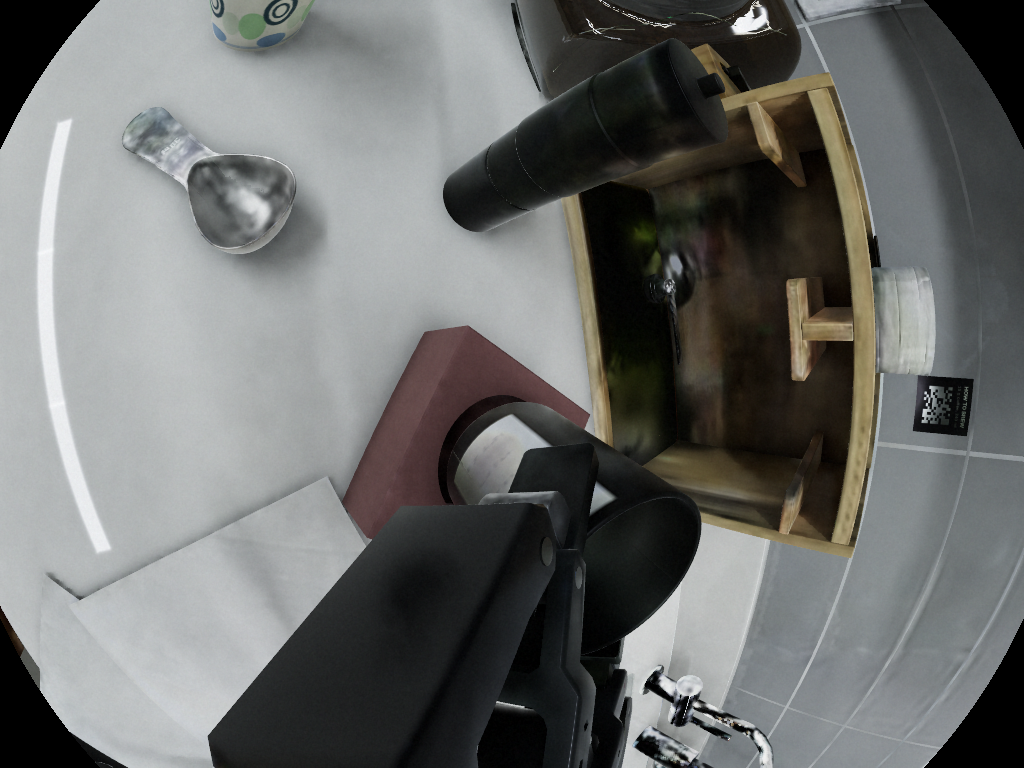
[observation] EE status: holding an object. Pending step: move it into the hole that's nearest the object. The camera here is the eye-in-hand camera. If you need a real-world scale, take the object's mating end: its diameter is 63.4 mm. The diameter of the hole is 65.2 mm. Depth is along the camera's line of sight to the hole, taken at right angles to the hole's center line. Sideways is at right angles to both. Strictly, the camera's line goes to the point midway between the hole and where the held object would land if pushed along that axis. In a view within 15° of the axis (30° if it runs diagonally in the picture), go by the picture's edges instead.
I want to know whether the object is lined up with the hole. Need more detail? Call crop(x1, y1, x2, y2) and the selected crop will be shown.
crop(340, 280, 710, 650)
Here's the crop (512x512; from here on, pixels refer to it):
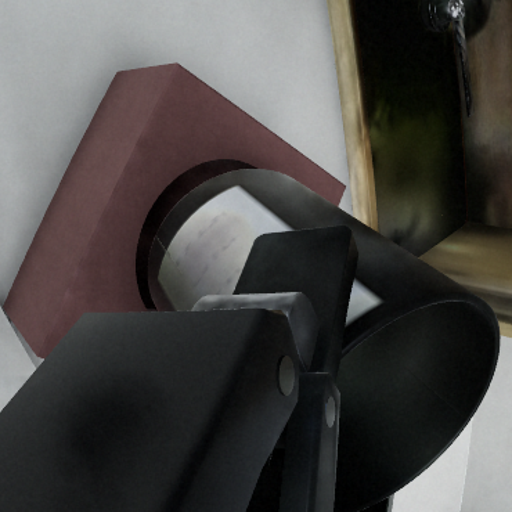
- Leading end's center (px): (238, 257)
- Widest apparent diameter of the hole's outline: 188 px
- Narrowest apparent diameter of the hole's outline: 149 px
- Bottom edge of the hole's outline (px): (187, 341)
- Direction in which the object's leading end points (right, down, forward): [-0.40, -0.27, 0.88]
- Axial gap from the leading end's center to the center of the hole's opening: 1.0 cm
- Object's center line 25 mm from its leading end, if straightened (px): (289, 275)
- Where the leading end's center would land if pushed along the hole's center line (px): (220, 250)
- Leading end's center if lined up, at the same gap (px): (238, 260)
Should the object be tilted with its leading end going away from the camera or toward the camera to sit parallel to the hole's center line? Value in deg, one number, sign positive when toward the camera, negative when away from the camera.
+6
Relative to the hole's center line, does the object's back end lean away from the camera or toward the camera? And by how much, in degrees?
6 degrees toward
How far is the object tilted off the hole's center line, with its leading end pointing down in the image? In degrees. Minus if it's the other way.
-16
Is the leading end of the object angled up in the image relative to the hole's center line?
Yes
